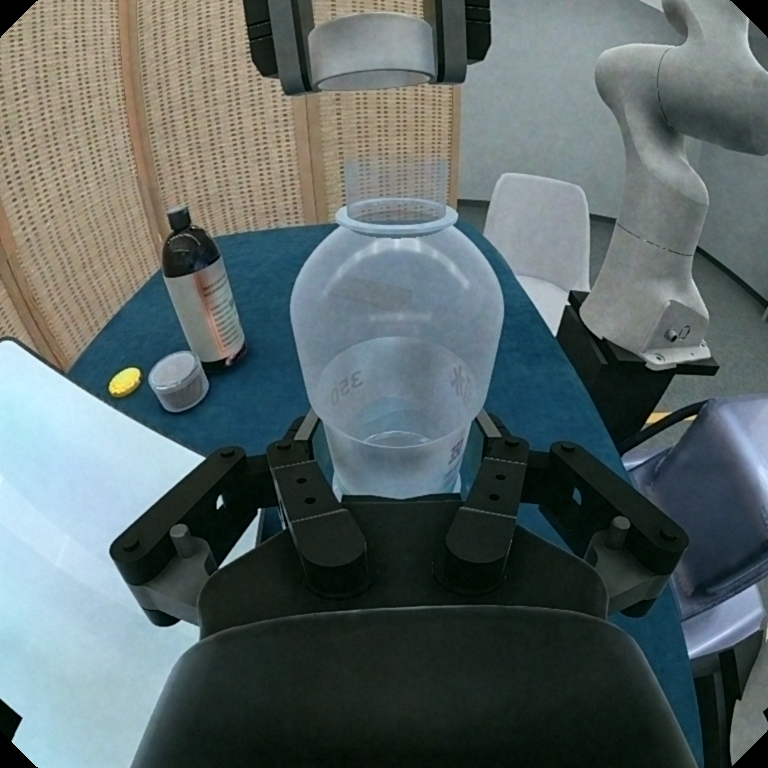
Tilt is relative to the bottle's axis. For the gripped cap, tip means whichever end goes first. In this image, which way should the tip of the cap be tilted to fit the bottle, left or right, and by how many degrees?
Left, 2 degrees
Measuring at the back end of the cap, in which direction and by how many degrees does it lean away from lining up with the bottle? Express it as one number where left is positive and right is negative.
+2°
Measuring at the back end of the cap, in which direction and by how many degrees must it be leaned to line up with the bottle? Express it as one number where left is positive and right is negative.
-2°
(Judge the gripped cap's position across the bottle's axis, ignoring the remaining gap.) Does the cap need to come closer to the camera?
Yes.
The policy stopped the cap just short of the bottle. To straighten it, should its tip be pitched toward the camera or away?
Its tip should be pitched away from the camera.
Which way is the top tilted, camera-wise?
Away from the camera.
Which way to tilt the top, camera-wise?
Toward the camera.
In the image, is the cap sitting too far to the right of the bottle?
No
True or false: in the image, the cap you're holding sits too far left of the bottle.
True
